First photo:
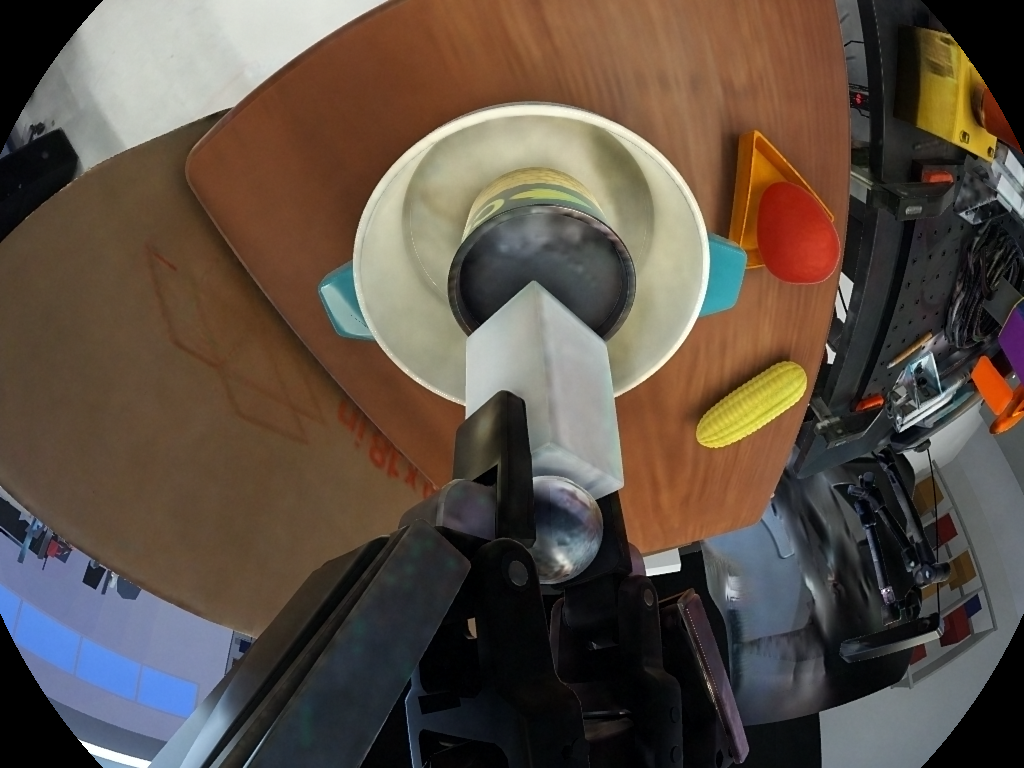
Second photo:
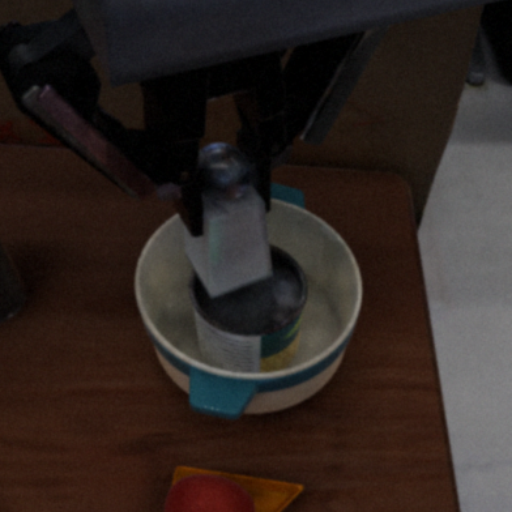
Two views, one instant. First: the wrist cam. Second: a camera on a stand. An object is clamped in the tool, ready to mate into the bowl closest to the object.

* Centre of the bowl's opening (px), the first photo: (533, 297)
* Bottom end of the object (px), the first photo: (537, 339)
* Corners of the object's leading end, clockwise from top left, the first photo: (465, 338), (533, 277), (607, 342), (539, 389)
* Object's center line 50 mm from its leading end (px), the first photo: (544, 465)
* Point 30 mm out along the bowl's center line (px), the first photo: (537, 355)
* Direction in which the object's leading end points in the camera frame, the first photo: [0.01, -0.72, 0.69]
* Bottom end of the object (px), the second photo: (229, 265)
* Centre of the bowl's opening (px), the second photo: (252, 278)
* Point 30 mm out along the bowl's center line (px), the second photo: (252, 244)
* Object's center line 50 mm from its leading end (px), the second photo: (224, 200)
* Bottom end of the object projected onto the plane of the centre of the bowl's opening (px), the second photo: (229, 273)
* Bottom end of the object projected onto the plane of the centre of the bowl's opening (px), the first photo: (536, 327)

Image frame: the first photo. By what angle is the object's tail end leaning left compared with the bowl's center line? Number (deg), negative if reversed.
0.0

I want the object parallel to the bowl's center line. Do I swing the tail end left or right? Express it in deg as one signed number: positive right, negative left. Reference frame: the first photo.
0.0

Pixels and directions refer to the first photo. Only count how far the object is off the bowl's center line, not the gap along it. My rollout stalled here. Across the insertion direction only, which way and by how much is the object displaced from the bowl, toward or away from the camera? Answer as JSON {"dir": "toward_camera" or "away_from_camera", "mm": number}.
{"dir": "away_from_camera", "mm": 13.0}

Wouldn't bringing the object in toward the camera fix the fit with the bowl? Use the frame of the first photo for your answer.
Yes

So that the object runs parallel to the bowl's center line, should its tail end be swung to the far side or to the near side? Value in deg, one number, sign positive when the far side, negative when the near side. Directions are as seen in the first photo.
-0.7

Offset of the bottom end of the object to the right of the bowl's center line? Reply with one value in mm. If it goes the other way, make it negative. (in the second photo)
-12.5

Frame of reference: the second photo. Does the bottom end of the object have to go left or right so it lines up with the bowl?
Right
